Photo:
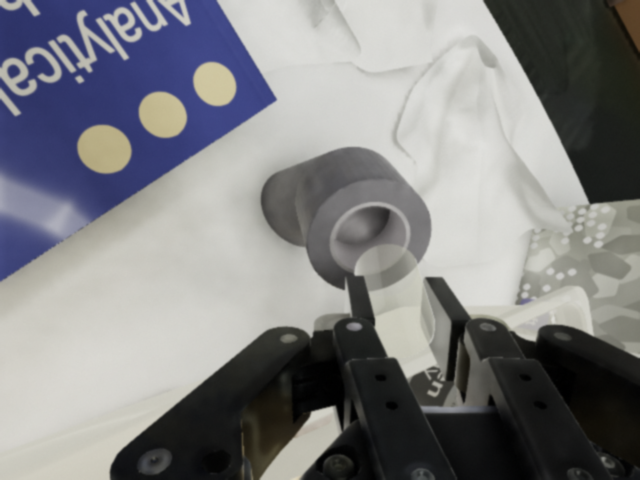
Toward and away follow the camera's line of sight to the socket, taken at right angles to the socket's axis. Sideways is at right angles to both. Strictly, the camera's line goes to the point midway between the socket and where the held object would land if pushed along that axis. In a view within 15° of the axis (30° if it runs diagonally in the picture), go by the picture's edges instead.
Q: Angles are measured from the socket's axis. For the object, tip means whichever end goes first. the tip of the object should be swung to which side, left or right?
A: left
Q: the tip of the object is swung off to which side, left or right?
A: right
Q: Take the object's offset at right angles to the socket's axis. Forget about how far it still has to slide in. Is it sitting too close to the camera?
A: No
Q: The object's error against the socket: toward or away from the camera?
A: Away
